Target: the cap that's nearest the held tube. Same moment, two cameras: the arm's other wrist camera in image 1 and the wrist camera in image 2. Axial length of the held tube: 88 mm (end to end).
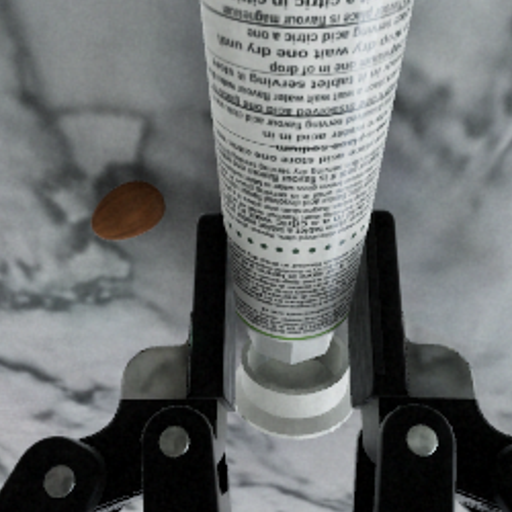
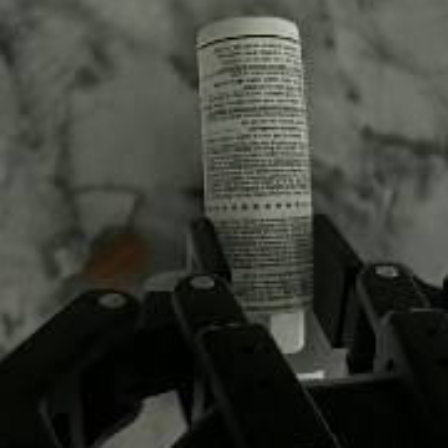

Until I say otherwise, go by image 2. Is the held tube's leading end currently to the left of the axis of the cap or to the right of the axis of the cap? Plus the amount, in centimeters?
Left, 0.16 cm

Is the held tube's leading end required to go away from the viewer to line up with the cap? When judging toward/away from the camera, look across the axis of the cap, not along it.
No

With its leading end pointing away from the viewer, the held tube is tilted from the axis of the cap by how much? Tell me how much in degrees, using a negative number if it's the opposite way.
13

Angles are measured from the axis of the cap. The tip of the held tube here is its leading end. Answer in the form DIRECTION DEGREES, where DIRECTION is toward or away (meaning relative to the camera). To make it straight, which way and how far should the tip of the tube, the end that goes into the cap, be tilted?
toward 13
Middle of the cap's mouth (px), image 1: (294, 354)
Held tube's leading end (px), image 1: (290, 326)
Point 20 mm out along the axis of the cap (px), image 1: (296, 292)
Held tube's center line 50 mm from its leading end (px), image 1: (298, 149)
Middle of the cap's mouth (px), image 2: (269, 375)
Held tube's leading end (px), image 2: (262, 347)
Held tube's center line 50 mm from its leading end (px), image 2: (257, 165)
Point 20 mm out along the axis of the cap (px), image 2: (265, 302)
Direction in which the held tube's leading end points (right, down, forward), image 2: [0.03, 0.99, -0.09]
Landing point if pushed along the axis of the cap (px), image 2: (263, 375)
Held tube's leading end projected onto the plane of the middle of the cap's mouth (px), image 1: (290, 348)

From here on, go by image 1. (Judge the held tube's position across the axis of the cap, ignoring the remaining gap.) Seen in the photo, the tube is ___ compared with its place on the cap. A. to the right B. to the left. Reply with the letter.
B
